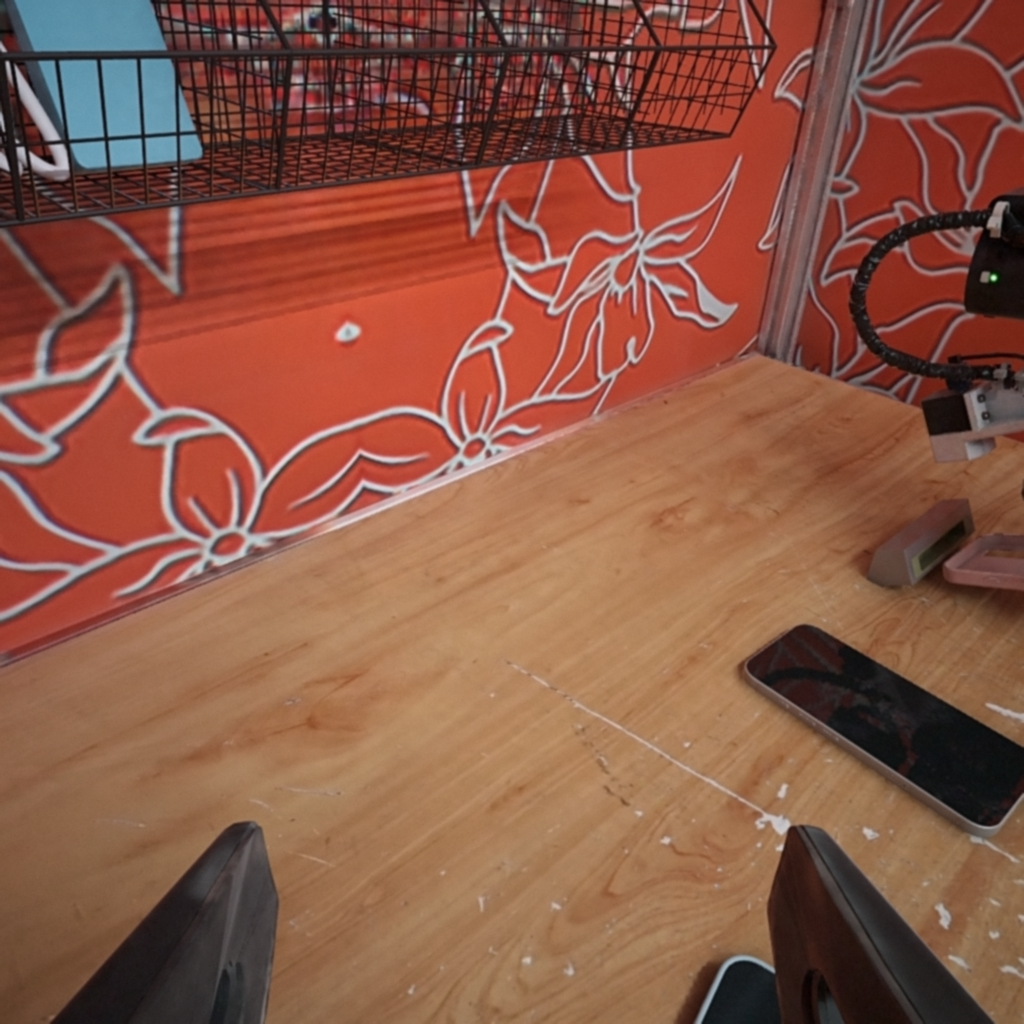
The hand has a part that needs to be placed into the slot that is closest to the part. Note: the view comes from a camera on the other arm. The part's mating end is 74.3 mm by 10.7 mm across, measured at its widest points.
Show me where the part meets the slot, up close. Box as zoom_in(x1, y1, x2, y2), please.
zoom_in(874, 490, 1024, 640)
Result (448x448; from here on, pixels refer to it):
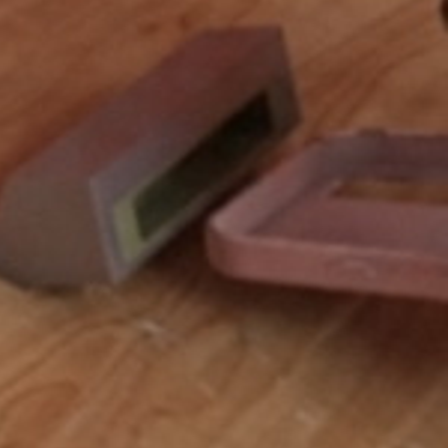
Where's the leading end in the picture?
x=258, y=197
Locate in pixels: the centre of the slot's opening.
x=206, y=163
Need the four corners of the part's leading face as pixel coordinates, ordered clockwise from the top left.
x=197, y=221, x=311, y=134, x=315, y=174, x=202, y=264
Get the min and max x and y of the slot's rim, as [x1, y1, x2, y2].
[131, 87, 275, 244]
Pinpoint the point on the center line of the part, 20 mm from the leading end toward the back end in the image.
x=350, y=204
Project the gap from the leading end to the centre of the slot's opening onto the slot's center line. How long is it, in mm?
9.3 mm
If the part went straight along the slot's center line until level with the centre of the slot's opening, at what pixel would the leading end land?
x=218, y=198
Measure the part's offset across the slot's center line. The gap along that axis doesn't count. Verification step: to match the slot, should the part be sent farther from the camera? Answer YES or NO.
NO
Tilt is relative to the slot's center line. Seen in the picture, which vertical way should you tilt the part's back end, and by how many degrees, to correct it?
Up, 5°
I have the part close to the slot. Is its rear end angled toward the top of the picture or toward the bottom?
Bottom
